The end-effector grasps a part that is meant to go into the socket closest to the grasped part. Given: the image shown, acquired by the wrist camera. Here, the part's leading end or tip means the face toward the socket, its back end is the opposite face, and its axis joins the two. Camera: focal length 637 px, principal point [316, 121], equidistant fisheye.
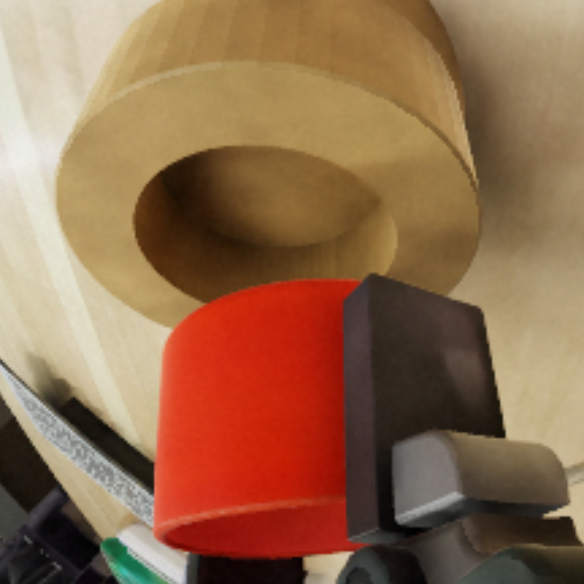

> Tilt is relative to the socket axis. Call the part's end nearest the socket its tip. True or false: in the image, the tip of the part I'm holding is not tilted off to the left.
False
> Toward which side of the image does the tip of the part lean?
Left
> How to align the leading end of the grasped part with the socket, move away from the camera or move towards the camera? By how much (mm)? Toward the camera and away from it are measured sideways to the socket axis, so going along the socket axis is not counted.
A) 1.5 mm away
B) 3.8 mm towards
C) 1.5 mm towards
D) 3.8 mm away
B
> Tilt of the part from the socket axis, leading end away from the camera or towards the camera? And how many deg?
Towards, 4 deg
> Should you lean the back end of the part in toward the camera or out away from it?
toward
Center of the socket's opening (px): [263, 244]
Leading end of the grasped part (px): [302, 345]
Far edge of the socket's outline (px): [260, 316]
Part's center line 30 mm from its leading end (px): [320, 504]
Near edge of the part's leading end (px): [314, 272]
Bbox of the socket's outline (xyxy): [134, 145, 396, 317]
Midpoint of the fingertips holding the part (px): [318, 364]
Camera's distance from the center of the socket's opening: 12.7 cm
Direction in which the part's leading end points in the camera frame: [-0.11, -0.68, 0.72]
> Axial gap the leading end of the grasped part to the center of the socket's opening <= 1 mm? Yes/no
No
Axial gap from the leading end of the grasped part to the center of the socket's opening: 20.2 mm
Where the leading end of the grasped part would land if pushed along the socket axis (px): [306, 260]
